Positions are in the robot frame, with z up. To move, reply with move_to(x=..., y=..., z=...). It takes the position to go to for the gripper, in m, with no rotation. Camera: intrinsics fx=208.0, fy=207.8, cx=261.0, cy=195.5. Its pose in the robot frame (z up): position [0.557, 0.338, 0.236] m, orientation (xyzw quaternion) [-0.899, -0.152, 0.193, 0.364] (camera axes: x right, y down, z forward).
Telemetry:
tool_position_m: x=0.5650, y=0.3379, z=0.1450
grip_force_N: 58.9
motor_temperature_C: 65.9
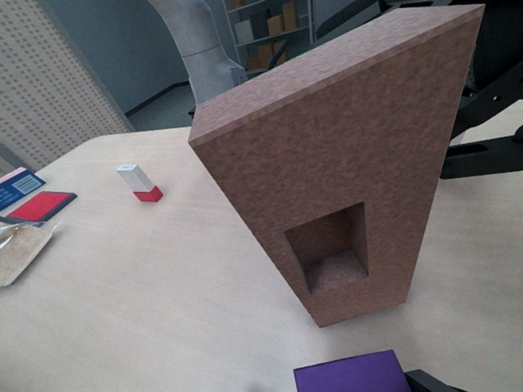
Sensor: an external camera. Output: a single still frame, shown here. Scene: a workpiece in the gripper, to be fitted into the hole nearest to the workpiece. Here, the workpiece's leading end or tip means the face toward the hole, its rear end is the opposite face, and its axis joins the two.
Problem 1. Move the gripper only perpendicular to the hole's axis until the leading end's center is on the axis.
move_to(x=0.5767, y=0.3459, z=0.1688)
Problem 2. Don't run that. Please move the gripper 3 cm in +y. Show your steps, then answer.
Now at x=0.5650, y=0.3379, z=0.1450
Move by x=0.0000, y=0.0300, z=0.0000
x: 0.5650 + 0.0000 = 0.5650
y: 0.3379 + 0.0300 = 0.3679
z: 0.1450 + 0.0000 = 0.1450
Answer: move_to(x=0.5650, y=0.3679, z=0.1450)
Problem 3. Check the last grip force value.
58.9 N
